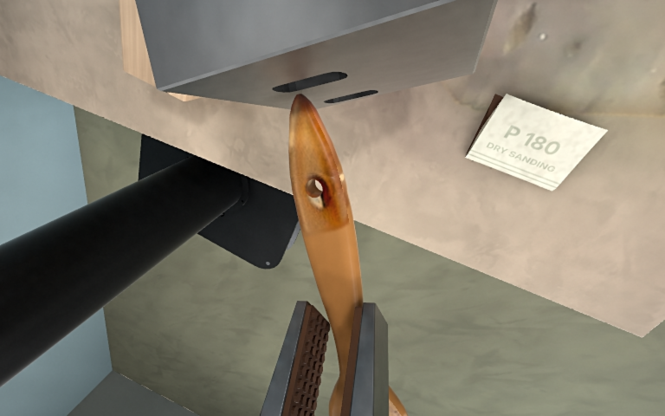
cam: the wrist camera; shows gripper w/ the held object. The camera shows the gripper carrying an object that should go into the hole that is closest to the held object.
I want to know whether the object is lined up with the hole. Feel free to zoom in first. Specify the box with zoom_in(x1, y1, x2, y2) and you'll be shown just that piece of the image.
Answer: zoom_in(210, 20, 510, 320)
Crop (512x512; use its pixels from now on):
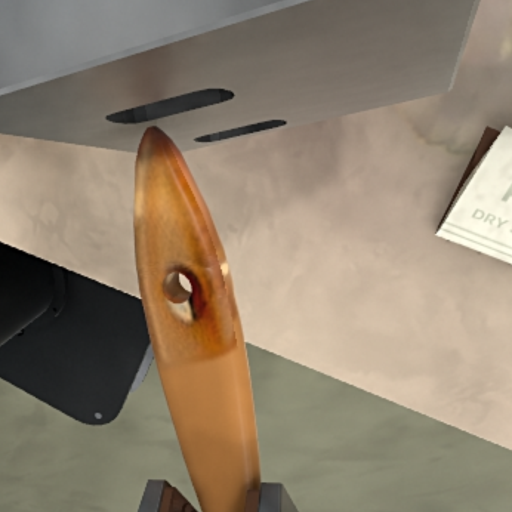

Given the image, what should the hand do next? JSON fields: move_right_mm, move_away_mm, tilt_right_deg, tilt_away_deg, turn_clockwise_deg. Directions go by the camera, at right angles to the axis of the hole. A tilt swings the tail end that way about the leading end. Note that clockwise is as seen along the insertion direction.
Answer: {"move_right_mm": 4.0, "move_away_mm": -8.7, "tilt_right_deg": -2, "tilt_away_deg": -5, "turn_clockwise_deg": 0}

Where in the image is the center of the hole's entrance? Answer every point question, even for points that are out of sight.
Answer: [169, 107]

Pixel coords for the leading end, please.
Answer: [152, 127]

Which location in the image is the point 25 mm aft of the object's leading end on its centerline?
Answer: [178, 250]

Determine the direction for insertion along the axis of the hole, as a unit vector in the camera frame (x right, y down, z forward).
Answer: [-0.16, -0.97, -0.16]

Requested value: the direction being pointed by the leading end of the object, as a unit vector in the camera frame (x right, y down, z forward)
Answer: [-0.19, -0.95, -0.24]

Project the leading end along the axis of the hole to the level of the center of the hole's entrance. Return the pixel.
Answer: [150, 120]
